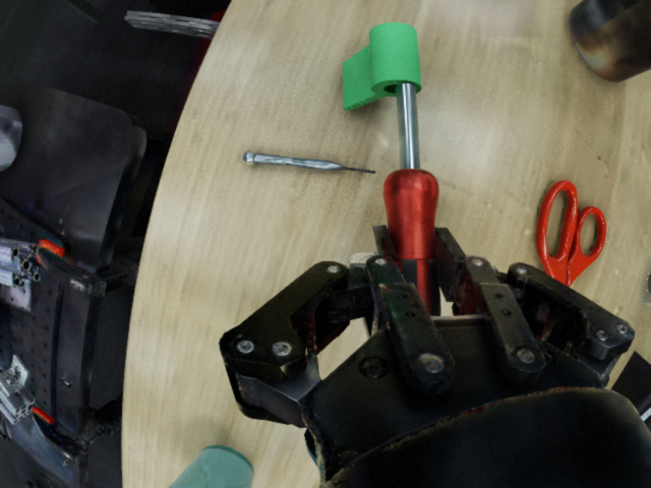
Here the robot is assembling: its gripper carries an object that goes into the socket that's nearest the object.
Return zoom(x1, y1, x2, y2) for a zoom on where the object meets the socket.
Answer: zoom(340, 40, 450, 150)
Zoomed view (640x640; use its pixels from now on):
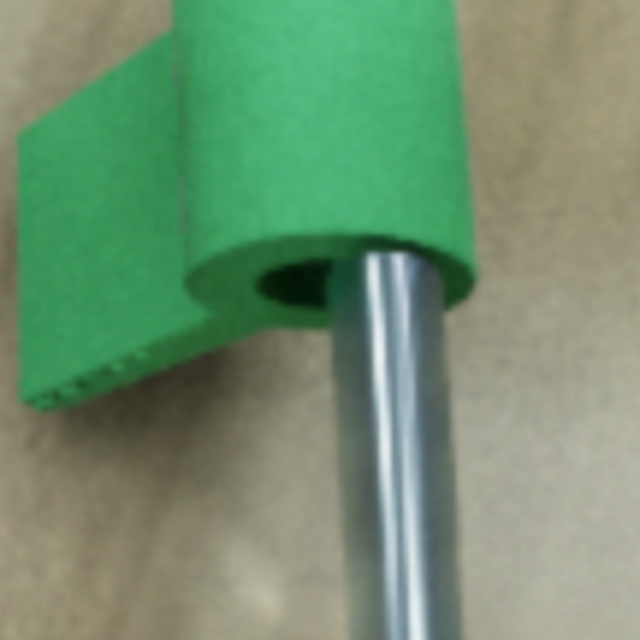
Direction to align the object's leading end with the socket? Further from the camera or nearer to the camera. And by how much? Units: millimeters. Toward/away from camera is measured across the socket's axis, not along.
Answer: 6.6 mm further
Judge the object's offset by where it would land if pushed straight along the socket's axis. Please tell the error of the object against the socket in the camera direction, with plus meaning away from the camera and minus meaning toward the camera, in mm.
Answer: -6.6 mm
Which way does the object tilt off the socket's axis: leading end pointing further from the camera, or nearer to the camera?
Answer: Further
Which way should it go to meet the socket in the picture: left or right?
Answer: Left
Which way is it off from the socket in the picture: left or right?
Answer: Right
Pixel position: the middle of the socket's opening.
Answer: (330, 285)
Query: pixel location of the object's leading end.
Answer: (383, 275)
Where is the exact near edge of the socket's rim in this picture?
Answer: (328, 258)
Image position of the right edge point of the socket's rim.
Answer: (405, 284)
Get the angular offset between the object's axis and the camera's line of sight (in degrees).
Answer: 62
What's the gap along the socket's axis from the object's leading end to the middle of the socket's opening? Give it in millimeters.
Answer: 1.6 mm
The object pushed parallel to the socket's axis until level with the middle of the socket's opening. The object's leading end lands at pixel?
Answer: (382, 260)
